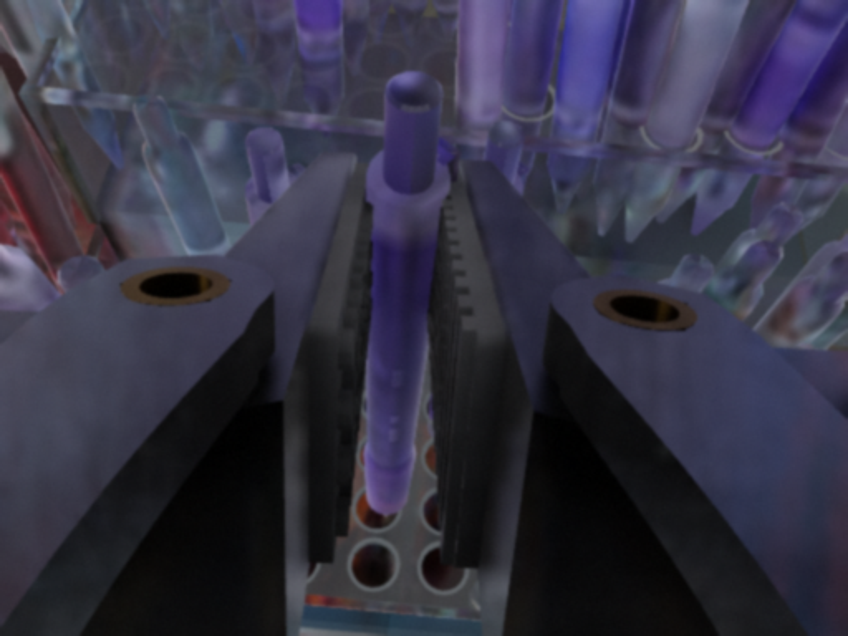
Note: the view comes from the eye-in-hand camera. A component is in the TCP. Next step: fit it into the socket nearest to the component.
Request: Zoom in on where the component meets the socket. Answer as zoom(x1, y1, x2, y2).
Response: zoom(280, 430, 450, 600)
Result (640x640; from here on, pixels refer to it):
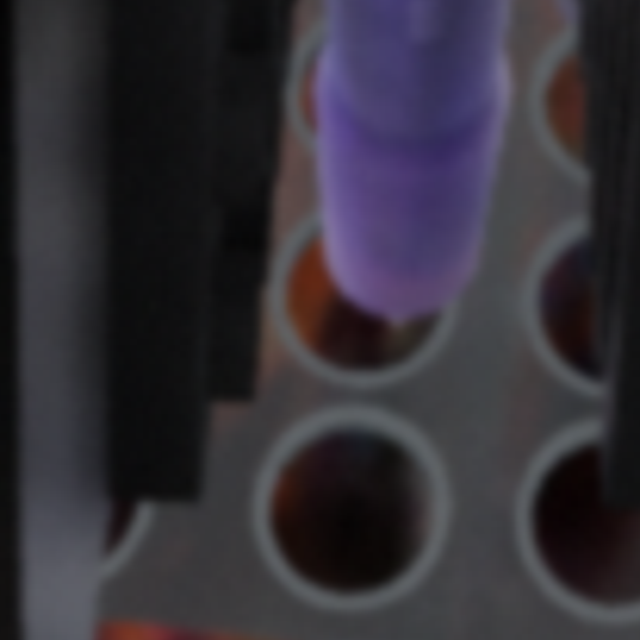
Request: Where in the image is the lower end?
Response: (397, 313)
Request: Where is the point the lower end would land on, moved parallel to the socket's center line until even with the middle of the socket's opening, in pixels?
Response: (396, 324)
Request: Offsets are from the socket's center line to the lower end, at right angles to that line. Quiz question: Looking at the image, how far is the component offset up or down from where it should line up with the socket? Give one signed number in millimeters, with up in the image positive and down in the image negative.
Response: -2 mm
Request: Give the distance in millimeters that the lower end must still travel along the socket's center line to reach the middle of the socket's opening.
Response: Hard to tell when looking along the axis: about 0 to 21 mm. A look from the side would help.
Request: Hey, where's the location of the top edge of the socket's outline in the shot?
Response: (367, 209)
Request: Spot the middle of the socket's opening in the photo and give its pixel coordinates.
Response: (365, 289)
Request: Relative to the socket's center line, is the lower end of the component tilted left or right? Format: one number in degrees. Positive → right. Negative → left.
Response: 0
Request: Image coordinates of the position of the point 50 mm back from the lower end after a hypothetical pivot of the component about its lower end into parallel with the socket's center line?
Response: (410, 78)
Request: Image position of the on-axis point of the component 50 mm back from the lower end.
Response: (415, 46)
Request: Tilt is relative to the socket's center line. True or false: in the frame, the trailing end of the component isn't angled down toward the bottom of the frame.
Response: True
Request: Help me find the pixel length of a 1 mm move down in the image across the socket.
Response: 13.9
